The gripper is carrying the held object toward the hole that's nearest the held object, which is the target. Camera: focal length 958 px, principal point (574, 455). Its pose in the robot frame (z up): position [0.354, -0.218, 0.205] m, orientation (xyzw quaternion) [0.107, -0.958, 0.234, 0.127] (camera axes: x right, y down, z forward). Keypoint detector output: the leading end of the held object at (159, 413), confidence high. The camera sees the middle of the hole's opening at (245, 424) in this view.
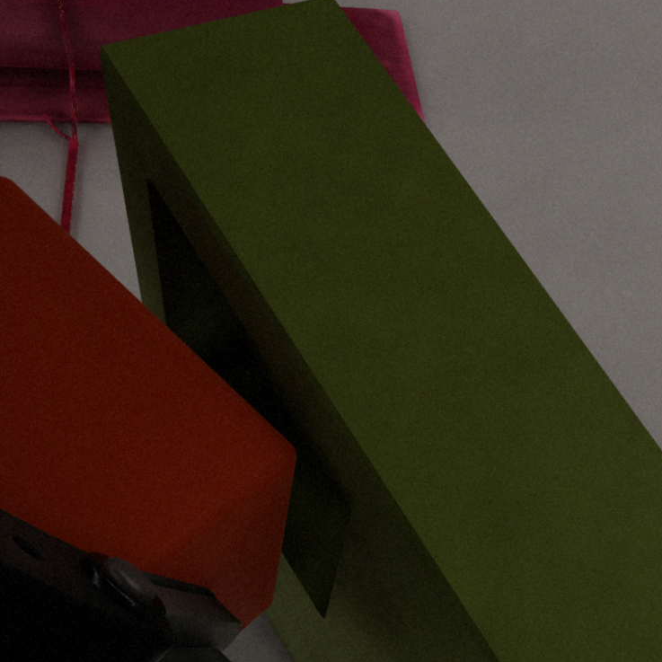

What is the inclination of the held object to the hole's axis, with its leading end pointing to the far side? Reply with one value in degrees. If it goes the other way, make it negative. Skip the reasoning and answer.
9.2
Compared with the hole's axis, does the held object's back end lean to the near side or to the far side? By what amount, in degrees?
near side, 9.2°
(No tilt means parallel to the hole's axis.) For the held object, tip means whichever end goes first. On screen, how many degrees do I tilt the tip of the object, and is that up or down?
11.0°, down
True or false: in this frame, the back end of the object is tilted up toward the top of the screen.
False
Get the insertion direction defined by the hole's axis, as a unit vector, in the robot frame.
[-0.71, -0.70, 0.00]
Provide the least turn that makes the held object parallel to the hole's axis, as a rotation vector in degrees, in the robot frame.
[-3, 3, -14]
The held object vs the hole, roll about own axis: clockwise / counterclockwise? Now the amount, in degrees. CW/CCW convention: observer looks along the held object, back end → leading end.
counterclockwise, 1.5°
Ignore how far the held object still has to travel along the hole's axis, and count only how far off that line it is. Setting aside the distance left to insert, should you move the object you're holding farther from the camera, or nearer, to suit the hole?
Farther
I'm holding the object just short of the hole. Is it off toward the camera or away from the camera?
It's off toward the camera.
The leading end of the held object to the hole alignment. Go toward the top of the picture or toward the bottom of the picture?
down
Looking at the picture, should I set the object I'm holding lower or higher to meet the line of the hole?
lower
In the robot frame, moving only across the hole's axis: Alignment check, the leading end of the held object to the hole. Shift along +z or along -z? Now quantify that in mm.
-z, 4 mm
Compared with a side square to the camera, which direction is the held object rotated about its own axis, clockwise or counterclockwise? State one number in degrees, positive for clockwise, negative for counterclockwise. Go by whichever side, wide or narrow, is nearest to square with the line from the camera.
-25.4
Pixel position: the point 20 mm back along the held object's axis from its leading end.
(24, 503)
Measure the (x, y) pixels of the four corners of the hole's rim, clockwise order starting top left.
(145, 171), (354, 500), (324, 621), (172, 372)
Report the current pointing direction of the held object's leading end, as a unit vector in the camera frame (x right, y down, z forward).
[0.60, -0.58, 0.56]
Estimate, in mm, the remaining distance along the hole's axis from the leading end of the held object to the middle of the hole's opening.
10 mm
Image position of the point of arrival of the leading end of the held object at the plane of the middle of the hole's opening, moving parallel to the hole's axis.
(229, 384)
